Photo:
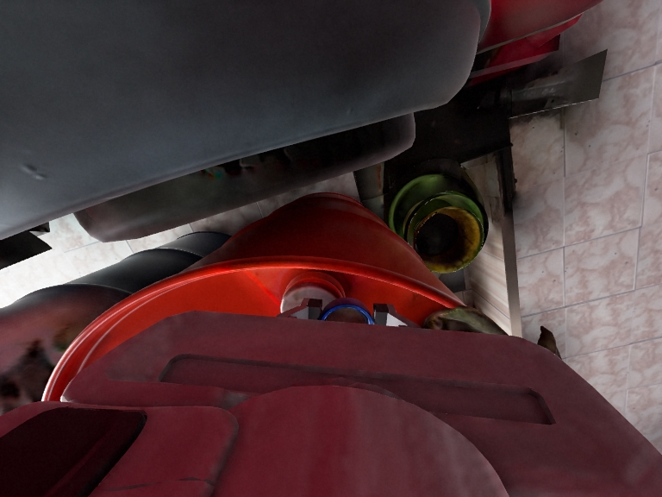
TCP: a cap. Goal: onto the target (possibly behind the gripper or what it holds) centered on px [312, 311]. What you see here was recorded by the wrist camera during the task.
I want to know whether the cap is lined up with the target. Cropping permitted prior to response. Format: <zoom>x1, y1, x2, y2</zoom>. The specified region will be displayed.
<zoom>250, 170, 480, 400</zoom>
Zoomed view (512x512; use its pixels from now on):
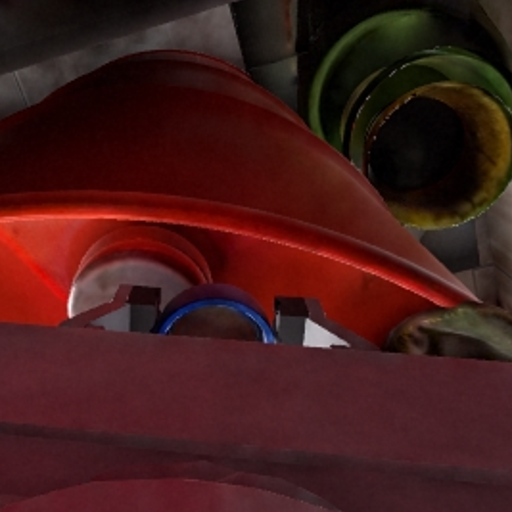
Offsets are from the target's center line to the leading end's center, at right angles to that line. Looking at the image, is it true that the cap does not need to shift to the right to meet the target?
Yes
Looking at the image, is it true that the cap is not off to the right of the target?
No
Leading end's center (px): [213, 331]
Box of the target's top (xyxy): [67, 249, 209, 373]
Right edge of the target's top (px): [211, 316]
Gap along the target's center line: 0.0103 m
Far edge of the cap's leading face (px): [210, 379]
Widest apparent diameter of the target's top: 143 px
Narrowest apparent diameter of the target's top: 124 px
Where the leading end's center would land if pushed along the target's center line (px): [211, 315]
